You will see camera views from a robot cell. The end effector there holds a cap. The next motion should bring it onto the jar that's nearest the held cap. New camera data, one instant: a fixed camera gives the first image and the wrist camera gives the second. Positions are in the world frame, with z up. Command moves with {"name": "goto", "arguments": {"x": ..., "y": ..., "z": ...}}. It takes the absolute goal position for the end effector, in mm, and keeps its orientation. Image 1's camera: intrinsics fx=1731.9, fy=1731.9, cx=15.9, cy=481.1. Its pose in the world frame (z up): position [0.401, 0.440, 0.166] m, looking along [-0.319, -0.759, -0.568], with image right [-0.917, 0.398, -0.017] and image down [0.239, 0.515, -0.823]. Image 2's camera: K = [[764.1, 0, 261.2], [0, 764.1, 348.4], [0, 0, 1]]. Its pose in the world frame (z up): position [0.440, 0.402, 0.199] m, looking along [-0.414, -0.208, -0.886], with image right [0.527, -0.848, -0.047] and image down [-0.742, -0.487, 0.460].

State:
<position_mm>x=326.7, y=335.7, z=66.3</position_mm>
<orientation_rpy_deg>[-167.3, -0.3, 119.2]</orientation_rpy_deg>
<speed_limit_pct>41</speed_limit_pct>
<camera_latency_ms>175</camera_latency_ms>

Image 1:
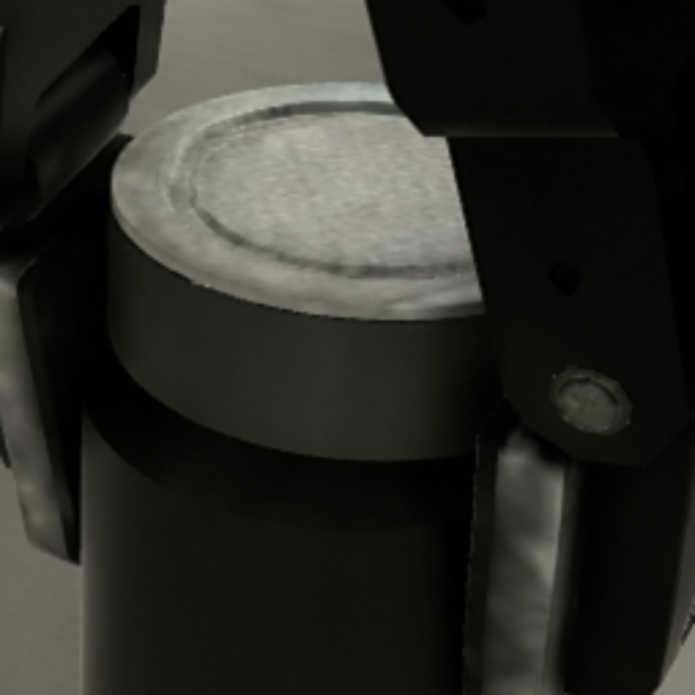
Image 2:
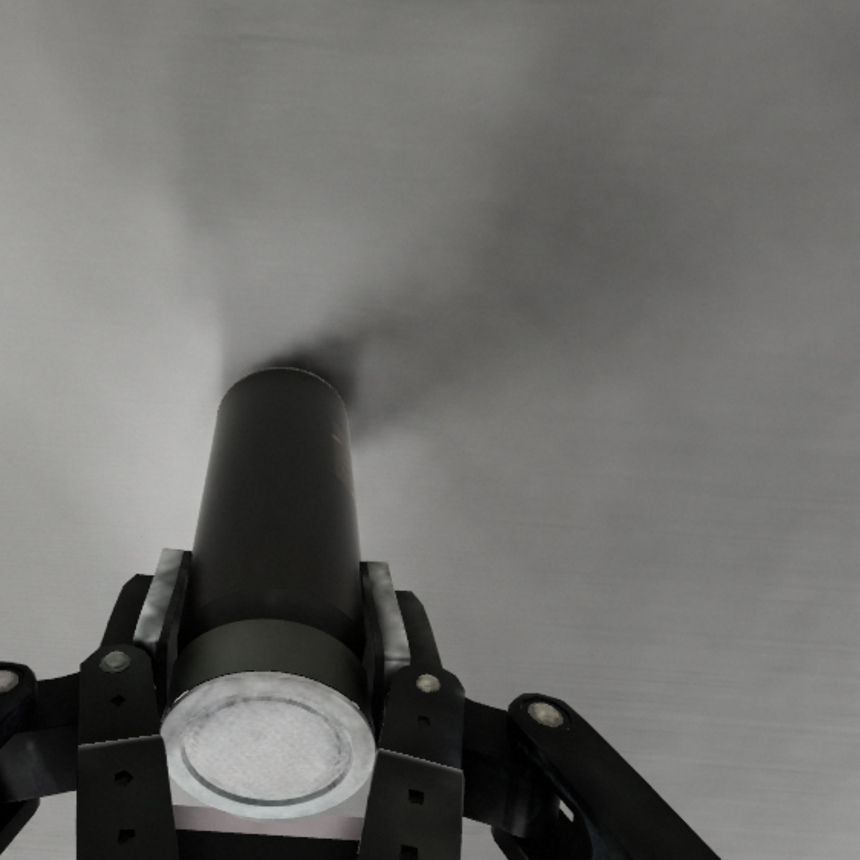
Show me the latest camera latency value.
175 ms

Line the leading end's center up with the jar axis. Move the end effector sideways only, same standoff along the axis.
{"name": "goto", "arguments": {"x": 329.9, "y": 337.2, "z": 66.3}}

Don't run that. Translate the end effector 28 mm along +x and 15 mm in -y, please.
{"name": "goto", "arguments": {"x": 354.7, "y": 320.7, "z": 66.3}}
